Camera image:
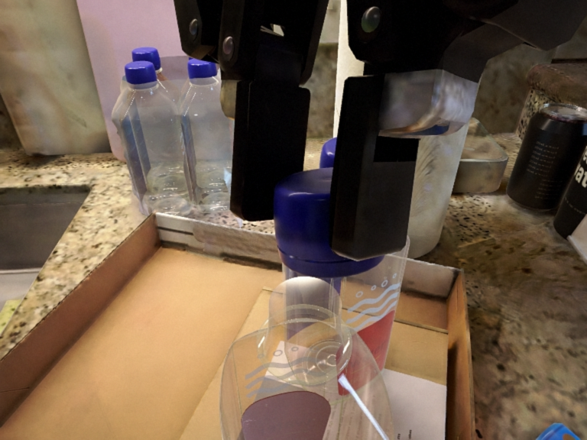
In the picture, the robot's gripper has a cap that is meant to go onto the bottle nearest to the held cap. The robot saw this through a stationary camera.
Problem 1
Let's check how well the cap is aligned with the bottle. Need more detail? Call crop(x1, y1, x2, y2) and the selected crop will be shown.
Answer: crop(210, 170, 430, 390)
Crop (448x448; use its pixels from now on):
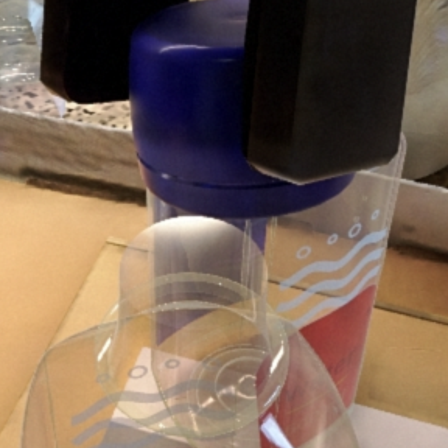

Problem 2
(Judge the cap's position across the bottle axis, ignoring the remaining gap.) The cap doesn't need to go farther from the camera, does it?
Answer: No, it doesn't.

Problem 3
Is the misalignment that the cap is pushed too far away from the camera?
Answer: Yes

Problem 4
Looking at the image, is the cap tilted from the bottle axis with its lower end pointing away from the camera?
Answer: no

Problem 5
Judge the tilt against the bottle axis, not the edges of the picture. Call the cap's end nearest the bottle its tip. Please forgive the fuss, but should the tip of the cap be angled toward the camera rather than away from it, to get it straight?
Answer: No

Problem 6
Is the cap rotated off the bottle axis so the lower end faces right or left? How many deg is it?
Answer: right, 6°

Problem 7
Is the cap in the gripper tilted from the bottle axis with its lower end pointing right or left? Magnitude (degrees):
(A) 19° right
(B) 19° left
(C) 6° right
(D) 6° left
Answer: C

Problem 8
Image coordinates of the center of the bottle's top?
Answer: [193, 268]

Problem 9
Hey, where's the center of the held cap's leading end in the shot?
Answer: [248, 169]

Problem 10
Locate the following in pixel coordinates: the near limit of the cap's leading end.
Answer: [246, 221]

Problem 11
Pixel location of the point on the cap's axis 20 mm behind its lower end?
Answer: [240, 30]

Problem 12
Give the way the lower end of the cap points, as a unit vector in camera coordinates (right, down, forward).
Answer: [0.08, 0.93, 0.35]

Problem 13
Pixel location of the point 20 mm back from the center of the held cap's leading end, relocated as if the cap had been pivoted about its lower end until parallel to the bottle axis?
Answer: [256, 47]

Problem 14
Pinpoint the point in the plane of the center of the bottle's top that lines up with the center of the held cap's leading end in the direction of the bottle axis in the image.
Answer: [242, 267]
